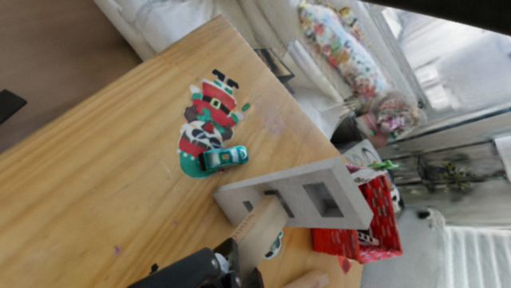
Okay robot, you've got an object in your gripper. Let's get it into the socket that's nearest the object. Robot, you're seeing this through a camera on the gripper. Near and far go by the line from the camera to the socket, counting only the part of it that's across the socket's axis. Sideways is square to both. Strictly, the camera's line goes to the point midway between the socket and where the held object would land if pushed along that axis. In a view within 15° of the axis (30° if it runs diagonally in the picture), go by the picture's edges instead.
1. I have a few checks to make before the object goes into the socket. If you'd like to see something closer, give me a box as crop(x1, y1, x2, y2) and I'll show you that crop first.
crop(210, 160, 320, 270)
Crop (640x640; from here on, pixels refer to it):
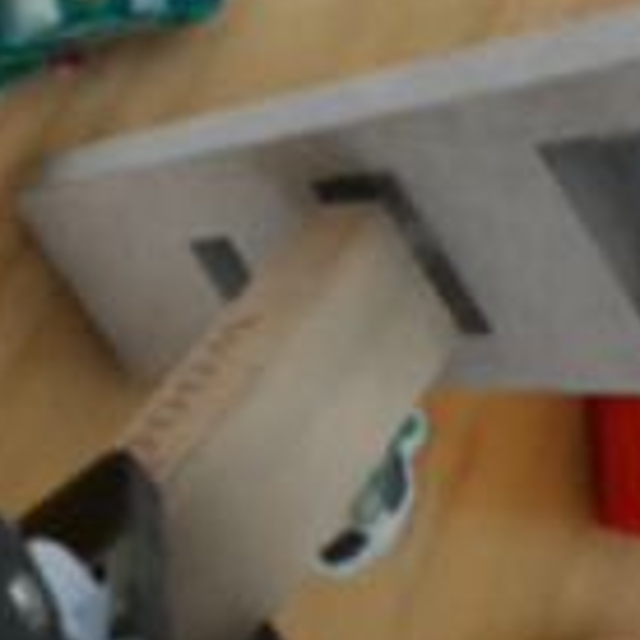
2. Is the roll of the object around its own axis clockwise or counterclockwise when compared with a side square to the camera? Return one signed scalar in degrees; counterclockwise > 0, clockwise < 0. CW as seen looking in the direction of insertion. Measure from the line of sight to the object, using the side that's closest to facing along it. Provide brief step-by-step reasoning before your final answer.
Across its leading end, its midline runs from (348, 200) to (427, 332)
Square to the camera, that would run from (322, 214) to (456, 322)
So it's rolled about 35° clockwise
Final answer: -35
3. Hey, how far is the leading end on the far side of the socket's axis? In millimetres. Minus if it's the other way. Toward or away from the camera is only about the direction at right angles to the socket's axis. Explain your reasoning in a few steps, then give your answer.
Leading end at (388, 267), socket at (399, 255)
Gap along the axis ≈ 2.9 mm
Pushed straight in, it lands at (398, 255)
Its miss has a component of 0.1 px towards the camera
Scale that way ≈ 3.61 px/mm
Offset = 0.1 / 3.61 = 0.0 mm
Final answer: 0.0
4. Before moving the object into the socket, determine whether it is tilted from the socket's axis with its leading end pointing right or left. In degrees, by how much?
3 degrees left
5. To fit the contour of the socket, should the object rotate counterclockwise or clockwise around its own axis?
counterclockwise
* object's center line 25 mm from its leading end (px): (296, 391)
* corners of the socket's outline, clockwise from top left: (308, 181), (390, 168), (495, 334), (407, 335)
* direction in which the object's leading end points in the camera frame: [0.57, -0.50, 0.65]
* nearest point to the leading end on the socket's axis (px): (389, 268)
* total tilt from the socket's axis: 3 degrees
